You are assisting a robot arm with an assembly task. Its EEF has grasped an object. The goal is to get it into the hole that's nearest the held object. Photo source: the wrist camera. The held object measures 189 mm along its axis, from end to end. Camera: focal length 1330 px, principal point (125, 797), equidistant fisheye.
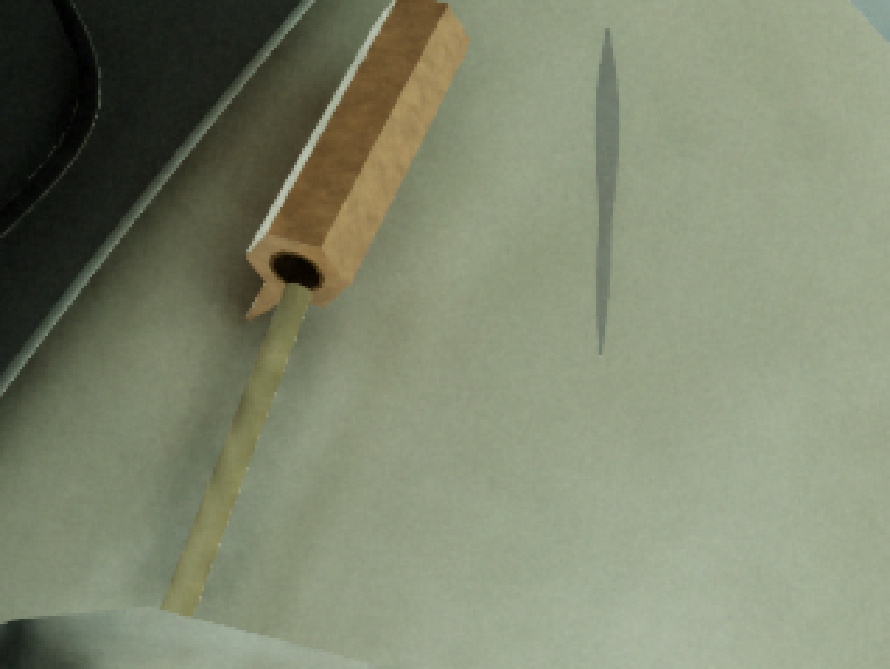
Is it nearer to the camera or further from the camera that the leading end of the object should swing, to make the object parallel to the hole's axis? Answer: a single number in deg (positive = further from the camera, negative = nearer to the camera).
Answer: +5

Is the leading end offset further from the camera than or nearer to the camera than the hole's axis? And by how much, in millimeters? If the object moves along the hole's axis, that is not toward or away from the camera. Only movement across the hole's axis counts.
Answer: further, 0.6 mm

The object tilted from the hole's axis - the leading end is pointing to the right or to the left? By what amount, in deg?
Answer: left, 6 deg

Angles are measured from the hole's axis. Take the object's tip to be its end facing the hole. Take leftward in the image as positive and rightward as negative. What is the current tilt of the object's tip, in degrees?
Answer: 6°
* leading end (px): (298, 291)
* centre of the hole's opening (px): (296, 271)
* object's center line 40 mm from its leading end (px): (210, 523)
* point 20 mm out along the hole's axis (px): (244, 371)
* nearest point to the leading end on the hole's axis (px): (289, 284)
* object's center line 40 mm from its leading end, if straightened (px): (189, 504)
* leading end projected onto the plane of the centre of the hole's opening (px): (305, 278)
